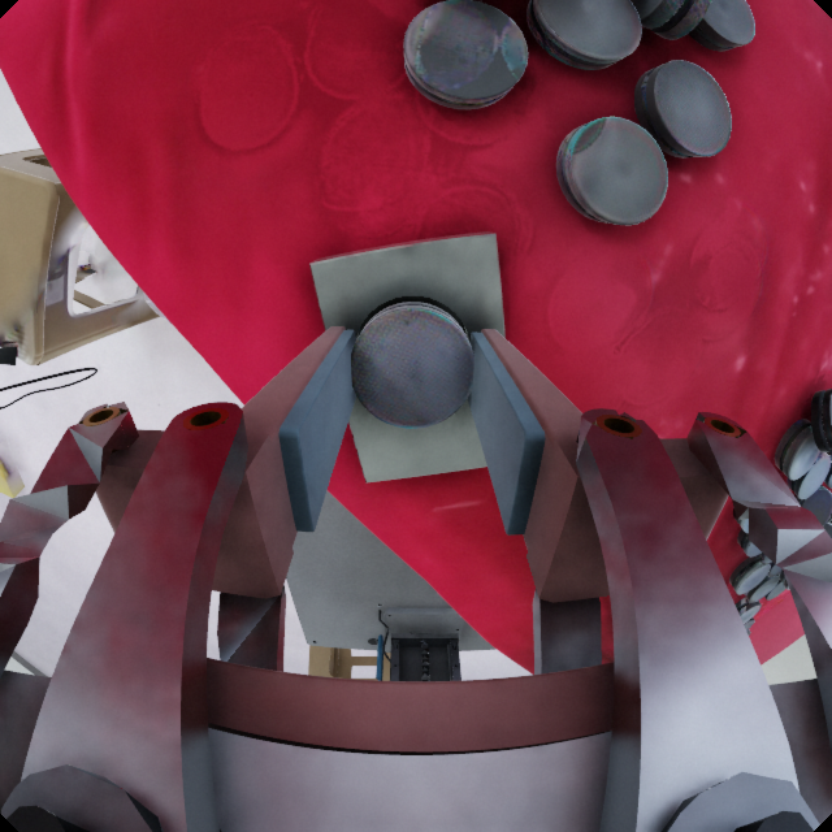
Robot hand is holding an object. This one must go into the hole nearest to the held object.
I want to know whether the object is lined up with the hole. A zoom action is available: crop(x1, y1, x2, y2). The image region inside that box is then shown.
crop(280, 250, 490, 460)
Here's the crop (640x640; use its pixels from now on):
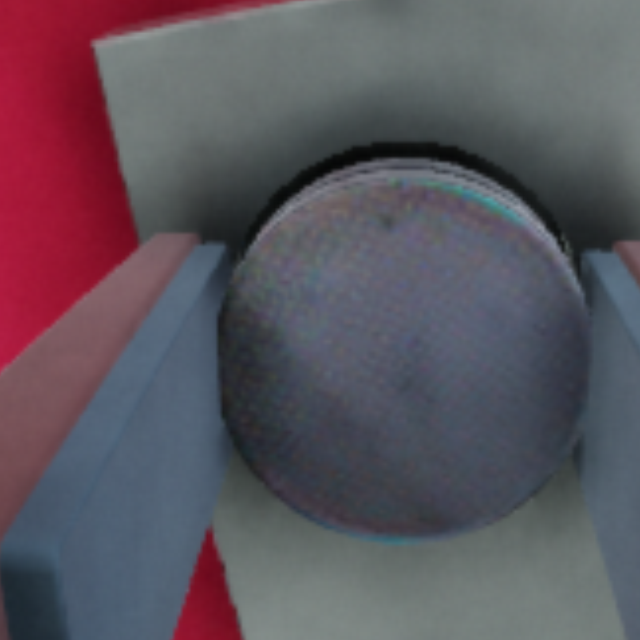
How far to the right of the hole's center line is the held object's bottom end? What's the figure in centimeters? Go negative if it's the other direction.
0.0
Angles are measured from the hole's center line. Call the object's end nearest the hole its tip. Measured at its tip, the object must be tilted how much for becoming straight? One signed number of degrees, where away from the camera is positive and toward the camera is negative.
-6°
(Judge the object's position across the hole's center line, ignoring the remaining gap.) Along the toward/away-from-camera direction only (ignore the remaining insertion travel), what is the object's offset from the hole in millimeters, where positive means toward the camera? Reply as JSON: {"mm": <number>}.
{"mm": -1}
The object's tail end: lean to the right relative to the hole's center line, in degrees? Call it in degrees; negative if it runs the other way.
-1
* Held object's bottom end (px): [404, 330]
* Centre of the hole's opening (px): [404, 313]
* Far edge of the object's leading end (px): [408, 490]
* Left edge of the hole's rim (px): [228, 318]
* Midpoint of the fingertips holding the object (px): [404, 348]
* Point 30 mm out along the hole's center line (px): [407, 453]
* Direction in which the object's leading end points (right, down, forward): [-0.01, -0.40, 0.91]
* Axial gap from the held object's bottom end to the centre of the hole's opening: 0.3 cm
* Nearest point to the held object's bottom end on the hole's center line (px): [404, 323]
